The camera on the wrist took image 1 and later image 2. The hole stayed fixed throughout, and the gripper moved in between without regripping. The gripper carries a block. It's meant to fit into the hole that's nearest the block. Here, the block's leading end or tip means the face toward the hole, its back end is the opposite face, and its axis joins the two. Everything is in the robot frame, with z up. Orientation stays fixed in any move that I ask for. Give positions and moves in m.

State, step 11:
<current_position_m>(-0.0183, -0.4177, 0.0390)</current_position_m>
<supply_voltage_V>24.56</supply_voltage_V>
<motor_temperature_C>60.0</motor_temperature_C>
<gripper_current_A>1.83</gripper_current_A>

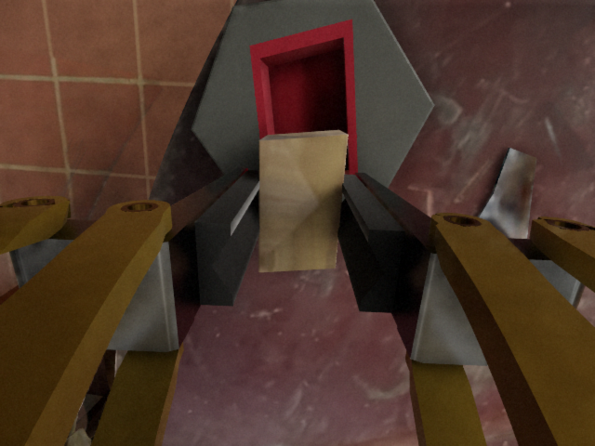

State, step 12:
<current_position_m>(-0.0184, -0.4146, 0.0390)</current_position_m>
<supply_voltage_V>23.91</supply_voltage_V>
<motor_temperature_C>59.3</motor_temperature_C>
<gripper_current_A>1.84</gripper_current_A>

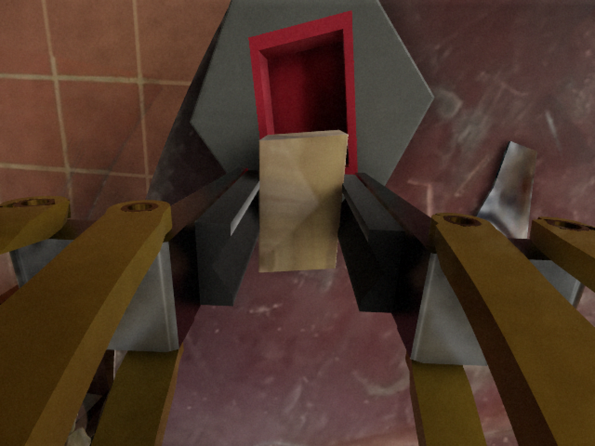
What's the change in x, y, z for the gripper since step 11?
(-0.0001, 0.0031, 0.0000)
